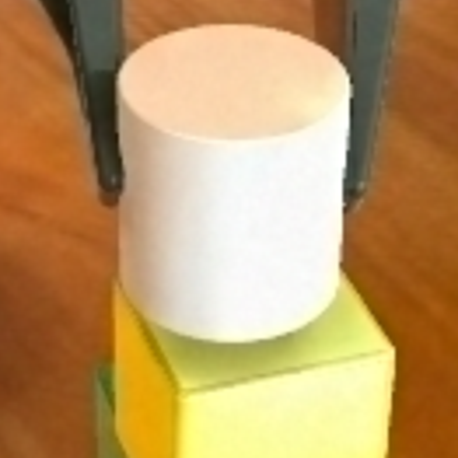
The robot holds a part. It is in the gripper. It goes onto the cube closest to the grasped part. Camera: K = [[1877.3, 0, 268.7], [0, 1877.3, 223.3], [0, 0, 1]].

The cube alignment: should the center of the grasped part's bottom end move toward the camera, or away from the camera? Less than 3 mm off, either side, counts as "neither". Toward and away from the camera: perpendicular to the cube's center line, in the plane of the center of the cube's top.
neither
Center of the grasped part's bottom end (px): (229, 276)
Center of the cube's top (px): (252, 309)
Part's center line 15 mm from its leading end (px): (231, 180)
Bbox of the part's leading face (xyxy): [121, 214, 338, 343]
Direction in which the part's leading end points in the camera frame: [-0.03, 0.82, 0.57]
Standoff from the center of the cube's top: 5.8 mm
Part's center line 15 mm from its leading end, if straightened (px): (231, 179)
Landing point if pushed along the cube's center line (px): (228, 312)
